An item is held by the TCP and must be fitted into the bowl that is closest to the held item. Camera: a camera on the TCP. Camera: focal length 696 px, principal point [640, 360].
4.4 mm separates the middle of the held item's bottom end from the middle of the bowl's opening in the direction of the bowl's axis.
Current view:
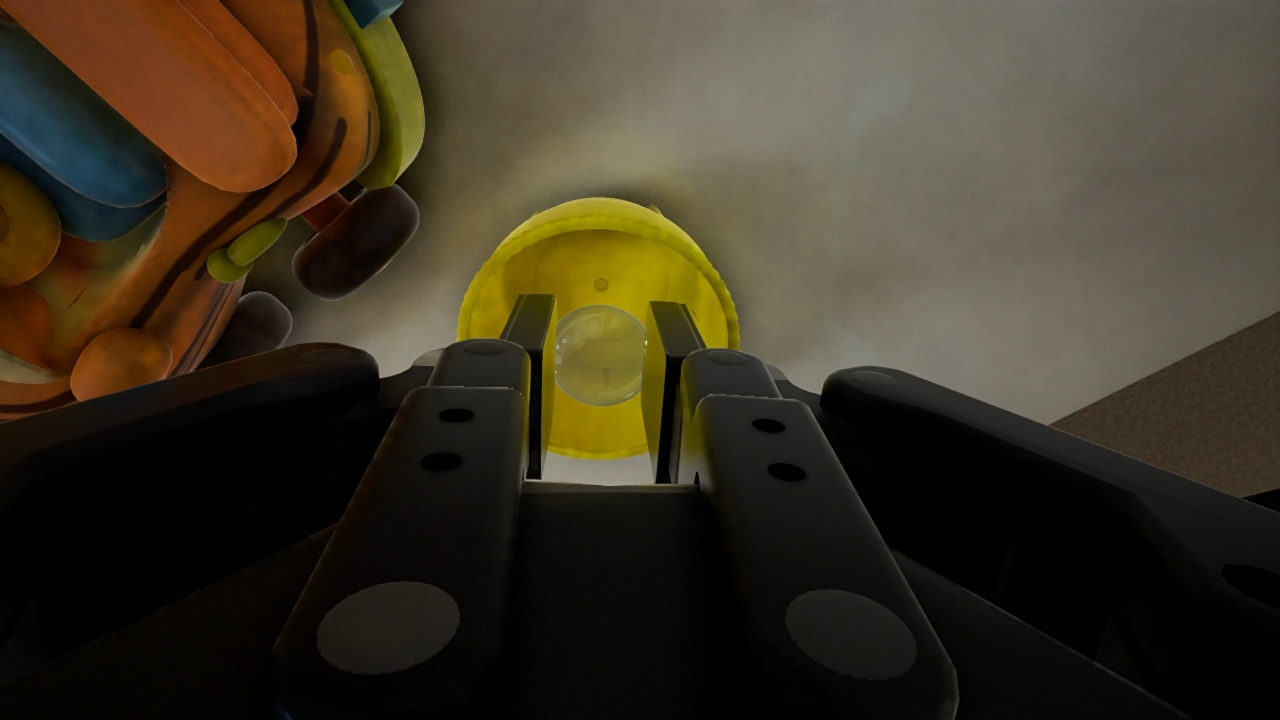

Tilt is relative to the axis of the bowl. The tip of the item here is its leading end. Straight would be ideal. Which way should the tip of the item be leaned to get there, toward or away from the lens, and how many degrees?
Toward the lens, 7.1°
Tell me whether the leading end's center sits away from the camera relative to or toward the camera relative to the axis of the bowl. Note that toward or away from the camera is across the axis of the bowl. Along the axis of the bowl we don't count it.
Toward
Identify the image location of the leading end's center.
[601, 351]
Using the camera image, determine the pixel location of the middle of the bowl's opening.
[599, 352]
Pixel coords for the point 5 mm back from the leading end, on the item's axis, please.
[601, 362]
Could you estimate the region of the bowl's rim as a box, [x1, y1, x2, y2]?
[468, 229, 727, 453]
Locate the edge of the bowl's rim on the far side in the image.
[597, 453]
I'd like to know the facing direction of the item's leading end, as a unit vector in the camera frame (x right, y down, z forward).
[-0.05, -0.42, 0.91]
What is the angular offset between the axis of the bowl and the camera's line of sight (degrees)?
31.2°
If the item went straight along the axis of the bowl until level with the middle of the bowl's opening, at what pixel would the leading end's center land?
[601, 340]
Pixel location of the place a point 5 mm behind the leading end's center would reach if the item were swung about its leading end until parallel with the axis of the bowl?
[600, 364]
